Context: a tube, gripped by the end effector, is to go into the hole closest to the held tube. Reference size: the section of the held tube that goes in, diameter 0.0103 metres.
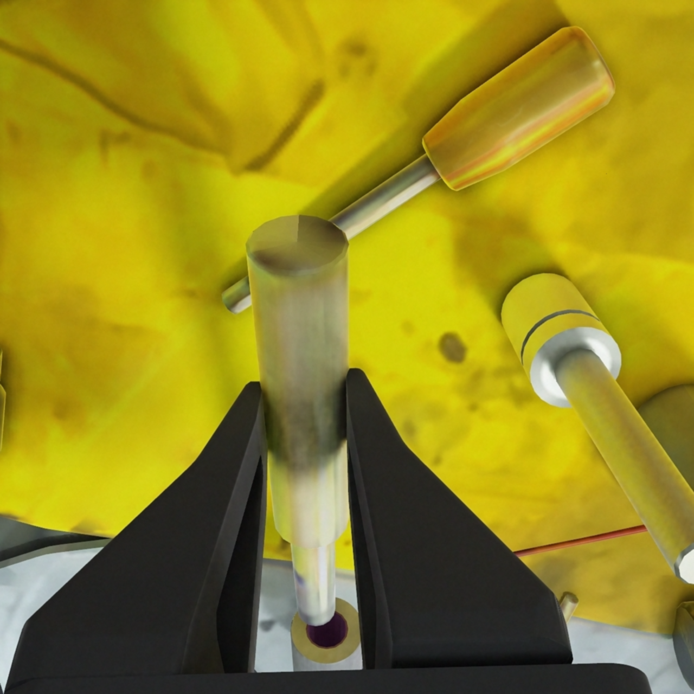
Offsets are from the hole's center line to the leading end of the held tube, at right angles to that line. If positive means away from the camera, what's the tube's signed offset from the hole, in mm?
-6 mm
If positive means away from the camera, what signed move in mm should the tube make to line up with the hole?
+6 mm
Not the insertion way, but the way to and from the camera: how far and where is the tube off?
6 mm too close to the camera
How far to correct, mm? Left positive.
-3 mm
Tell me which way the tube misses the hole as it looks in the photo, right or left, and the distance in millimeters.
Left, 3 millimeters
